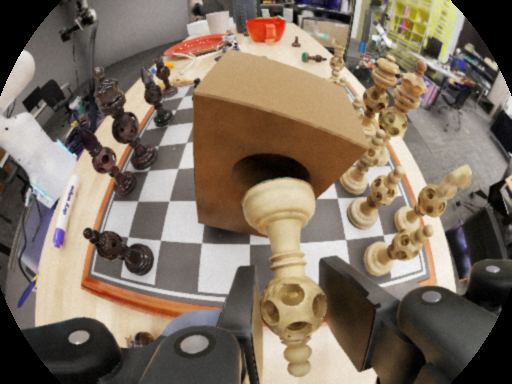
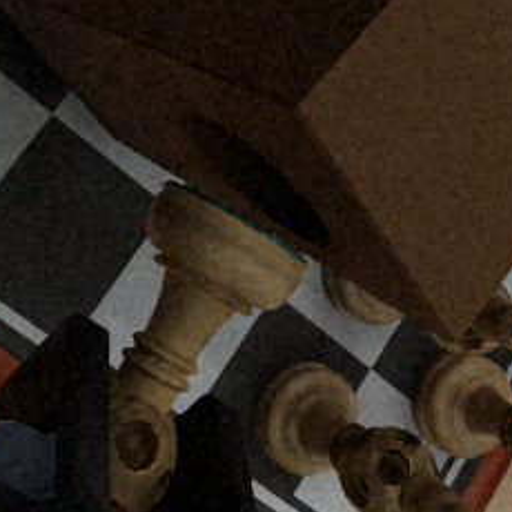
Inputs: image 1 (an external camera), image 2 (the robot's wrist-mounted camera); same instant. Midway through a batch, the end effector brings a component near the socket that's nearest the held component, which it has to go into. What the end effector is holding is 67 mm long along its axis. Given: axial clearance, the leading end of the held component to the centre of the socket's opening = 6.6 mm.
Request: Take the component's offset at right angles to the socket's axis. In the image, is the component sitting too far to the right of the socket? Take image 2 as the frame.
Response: Yes
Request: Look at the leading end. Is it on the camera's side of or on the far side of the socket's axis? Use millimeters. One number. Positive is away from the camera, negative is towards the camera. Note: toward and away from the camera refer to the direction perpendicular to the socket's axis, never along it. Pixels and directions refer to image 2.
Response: 3
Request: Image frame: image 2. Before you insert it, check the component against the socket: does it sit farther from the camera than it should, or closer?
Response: Farther
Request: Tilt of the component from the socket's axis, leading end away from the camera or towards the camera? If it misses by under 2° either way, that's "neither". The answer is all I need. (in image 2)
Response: towards
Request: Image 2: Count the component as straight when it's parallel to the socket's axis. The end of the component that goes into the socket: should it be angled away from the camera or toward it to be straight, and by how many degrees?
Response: Away from the camera, 4°
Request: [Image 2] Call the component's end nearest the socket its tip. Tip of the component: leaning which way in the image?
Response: Left
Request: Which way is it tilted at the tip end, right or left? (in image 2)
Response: left
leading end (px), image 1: (277, 197)
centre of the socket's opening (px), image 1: (270, 181)
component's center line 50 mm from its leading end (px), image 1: (297, 329)
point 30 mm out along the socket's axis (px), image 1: (262, 253)
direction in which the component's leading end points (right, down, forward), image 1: [-0.09, -0.83, 0.55]
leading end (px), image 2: (236, 220)
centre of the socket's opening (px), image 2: (253, 179)
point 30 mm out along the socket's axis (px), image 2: (134, 316)
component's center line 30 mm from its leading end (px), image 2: (148, 381)
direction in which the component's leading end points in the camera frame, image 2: [0.50, -0.83, 0.25]
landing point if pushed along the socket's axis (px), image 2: (261, 192)
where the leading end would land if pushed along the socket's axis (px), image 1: (278, 184)
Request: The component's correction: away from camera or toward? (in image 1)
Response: Toward the camera.
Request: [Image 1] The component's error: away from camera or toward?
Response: Away from the camera.
